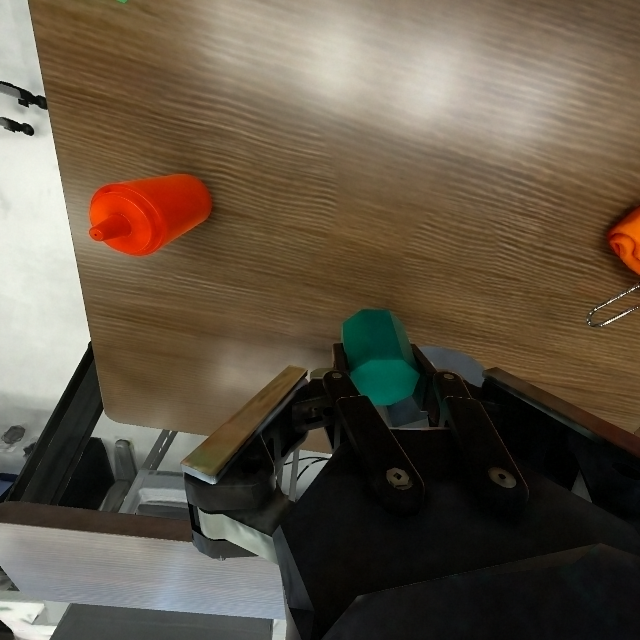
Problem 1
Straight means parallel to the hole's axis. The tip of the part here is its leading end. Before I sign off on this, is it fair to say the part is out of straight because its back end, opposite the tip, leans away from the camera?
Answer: No
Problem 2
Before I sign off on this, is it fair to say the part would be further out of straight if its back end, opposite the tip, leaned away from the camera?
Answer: No
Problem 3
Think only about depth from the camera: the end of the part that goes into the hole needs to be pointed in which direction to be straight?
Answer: Toward the camera
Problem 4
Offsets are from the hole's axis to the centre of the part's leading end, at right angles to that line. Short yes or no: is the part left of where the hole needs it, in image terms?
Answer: Yes
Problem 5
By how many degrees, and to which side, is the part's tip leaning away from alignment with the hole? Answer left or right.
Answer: 21 degrees, right
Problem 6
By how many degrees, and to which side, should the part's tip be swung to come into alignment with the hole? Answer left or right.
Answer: 21 degrees, left
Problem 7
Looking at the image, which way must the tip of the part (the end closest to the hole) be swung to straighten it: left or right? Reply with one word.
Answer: left
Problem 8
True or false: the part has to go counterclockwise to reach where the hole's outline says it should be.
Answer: True.
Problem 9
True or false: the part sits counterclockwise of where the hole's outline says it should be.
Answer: False.
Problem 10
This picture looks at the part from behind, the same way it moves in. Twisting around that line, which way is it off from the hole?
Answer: Clockwise.
